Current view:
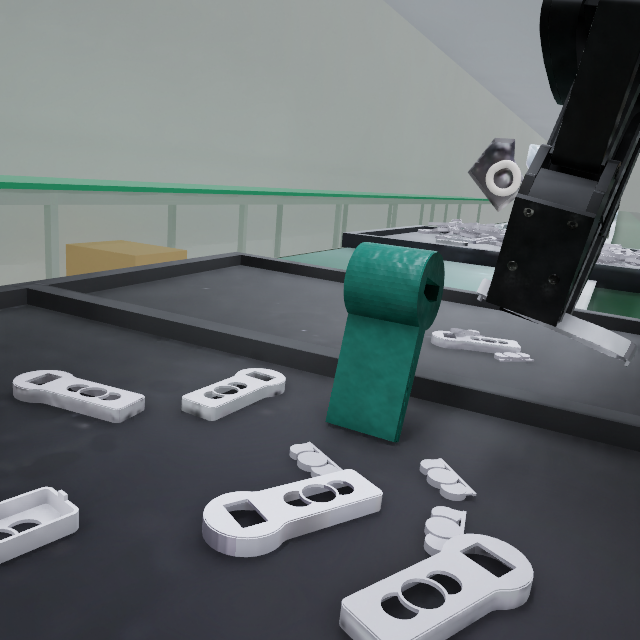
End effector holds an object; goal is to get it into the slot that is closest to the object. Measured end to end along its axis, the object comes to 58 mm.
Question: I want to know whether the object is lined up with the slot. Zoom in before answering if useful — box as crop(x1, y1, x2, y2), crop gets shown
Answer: crop(320, 130, 640, 450)
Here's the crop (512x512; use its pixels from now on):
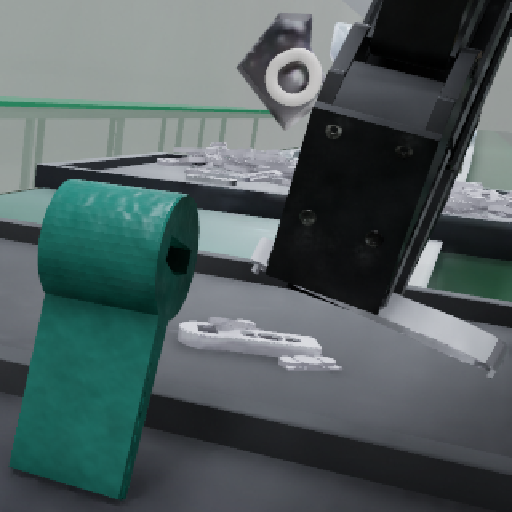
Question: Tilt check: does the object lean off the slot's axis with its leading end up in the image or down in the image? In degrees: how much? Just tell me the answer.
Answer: 15° up
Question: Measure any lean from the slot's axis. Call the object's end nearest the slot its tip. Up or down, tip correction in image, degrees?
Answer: Down 15°
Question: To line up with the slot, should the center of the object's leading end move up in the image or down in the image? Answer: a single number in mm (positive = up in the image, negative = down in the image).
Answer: -3.7
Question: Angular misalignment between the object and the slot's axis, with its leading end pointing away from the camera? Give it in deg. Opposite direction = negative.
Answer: 1
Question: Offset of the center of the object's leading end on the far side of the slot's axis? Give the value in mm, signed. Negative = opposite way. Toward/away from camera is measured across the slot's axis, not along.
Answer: -2.0
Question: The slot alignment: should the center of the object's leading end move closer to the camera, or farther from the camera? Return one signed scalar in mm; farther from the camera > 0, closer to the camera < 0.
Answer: 2.0
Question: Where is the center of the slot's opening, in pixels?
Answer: (178, 258)
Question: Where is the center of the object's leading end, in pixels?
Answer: (259, 257)
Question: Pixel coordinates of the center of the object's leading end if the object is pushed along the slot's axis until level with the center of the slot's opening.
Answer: (178, 244)
